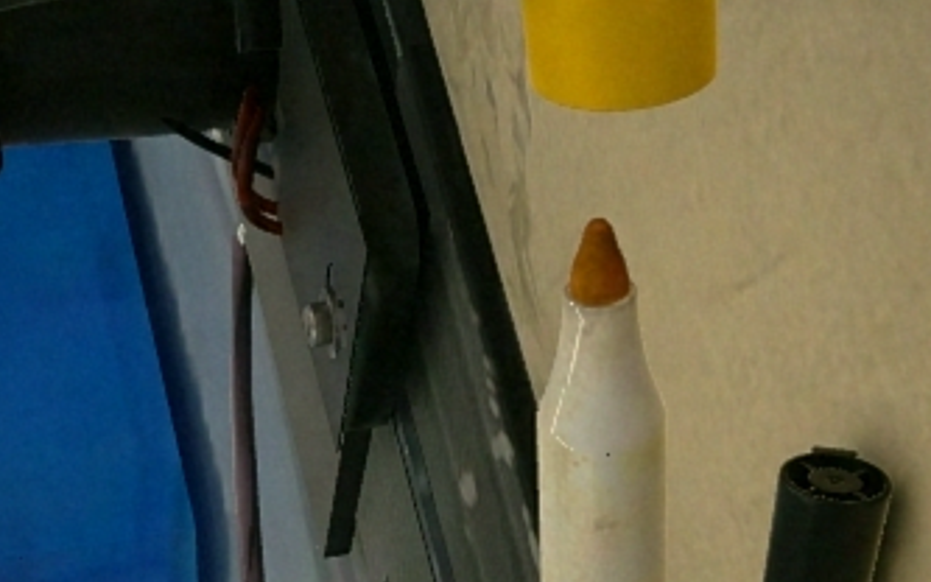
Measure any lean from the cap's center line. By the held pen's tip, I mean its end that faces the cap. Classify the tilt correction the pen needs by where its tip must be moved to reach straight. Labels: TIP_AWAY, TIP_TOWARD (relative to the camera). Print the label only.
TIP_AWAY
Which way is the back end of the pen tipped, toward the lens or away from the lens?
Away from the lens
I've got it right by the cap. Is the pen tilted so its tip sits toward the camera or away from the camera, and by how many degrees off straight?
Tip toward the camera, 3.0°
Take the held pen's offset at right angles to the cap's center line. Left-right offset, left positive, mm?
2.0 mm
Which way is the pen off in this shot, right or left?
It's off to the left.
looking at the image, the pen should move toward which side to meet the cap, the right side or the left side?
the right side
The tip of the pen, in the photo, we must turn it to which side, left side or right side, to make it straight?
left
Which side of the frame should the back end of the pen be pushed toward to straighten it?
Right
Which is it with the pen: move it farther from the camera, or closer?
Move it farther from the camera, 6.2 mm.
